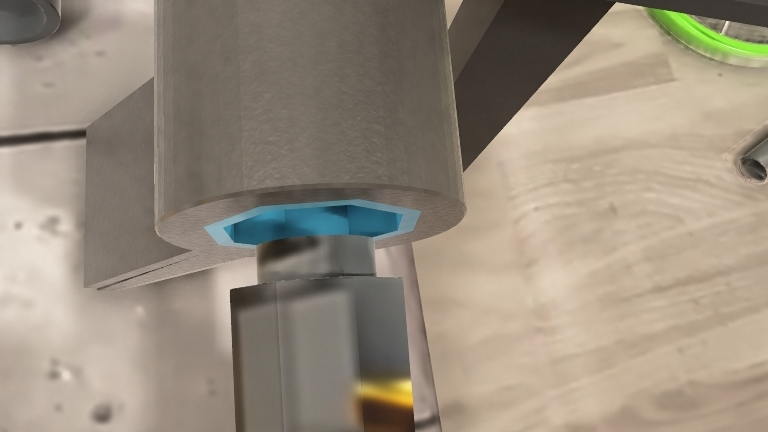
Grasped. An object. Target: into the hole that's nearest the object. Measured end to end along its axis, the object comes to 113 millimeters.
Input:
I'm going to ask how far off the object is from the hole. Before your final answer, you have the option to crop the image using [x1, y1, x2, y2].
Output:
[100, 32, 500, 432]
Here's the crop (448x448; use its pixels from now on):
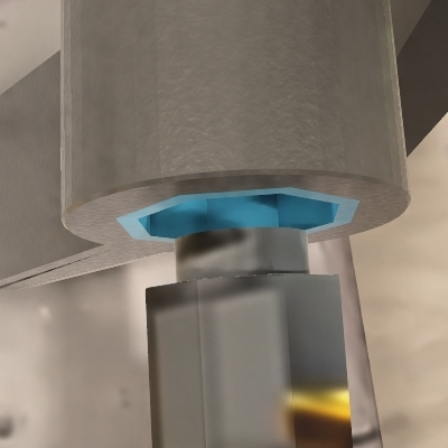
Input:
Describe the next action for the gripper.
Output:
Tilt the object's back end 4.8 degrees nearer to the camera, pivoting on its leading end. Then guide it straight in.
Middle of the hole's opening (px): x=240, y=220
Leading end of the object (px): x=240, y=236
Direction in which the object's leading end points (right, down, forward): [-0.07, -0.99, 0.15]
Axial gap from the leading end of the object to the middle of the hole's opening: 2.6 mm
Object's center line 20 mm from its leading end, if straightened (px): x=247, y=361
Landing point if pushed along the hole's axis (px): x=240, y=220
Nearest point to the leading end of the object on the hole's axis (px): x=241, y=236
